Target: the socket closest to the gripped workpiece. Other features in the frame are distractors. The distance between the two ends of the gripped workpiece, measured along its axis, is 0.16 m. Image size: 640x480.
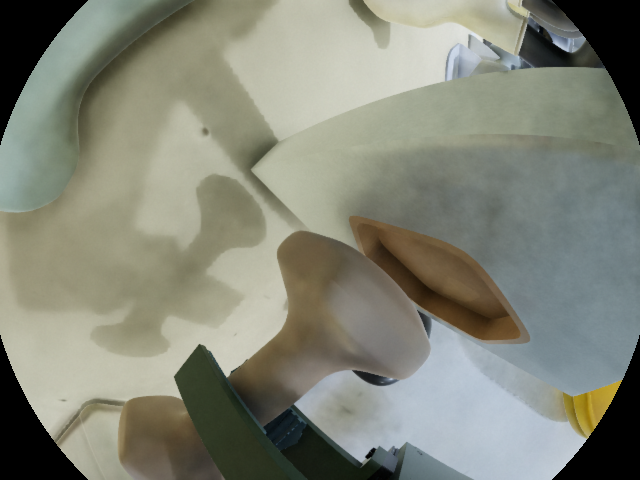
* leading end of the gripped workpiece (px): (378, 279)
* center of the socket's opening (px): (431, 291)
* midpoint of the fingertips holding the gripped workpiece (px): (217, 370)
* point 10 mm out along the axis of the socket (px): (417, 311)
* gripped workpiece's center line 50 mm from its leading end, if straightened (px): (301, 370)
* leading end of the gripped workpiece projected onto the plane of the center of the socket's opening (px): (390, 263)

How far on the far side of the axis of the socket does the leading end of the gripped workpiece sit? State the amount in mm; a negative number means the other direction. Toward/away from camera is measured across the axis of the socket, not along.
1.7

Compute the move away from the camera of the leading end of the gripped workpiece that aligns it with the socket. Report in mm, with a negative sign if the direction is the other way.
-1.7

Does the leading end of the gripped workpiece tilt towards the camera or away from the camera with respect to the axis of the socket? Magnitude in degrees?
away, 3°

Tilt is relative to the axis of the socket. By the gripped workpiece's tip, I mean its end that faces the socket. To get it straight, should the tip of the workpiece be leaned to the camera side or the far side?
Lean it 3° to the camera side.

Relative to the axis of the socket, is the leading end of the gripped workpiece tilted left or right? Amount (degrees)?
right, 5°

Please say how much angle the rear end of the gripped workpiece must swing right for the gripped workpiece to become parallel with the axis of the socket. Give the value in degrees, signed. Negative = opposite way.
5
